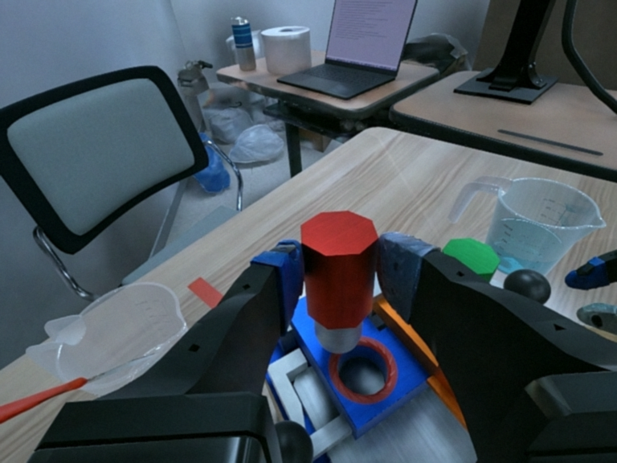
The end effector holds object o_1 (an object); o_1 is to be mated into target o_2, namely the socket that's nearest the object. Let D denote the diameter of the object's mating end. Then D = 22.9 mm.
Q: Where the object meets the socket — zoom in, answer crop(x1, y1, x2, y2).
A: crop(190, 170, 440, 420)
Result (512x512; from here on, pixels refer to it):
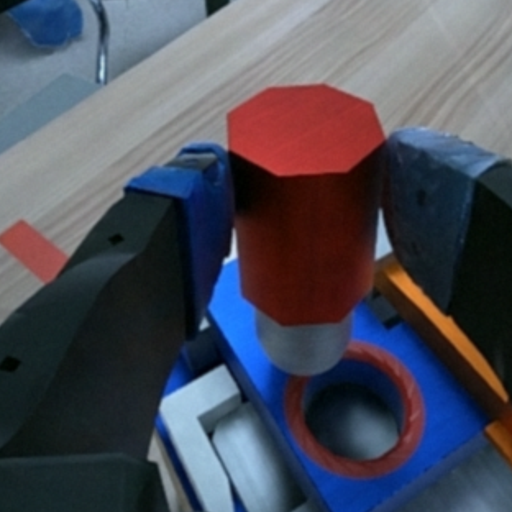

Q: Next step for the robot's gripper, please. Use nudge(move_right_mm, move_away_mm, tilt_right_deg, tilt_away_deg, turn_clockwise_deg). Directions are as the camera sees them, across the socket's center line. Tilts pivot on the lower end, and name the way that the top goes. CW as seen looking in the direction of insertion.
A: nudge(12.6, -9.9, 0, -6, 0)
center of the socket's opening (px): x=353, y=403
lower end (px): x=303, y=338
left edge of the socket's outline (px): x=298, y=397
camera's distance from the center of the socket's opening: 16.4 cm
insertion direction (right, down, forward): [0.07, 0.75, 0.66]
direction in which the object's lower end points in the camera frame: [0.06, 0.81, 0.58]
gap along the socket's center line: 9.8 mm
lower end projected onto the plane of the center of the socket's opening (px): x=303, y=358
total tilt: 6.1°
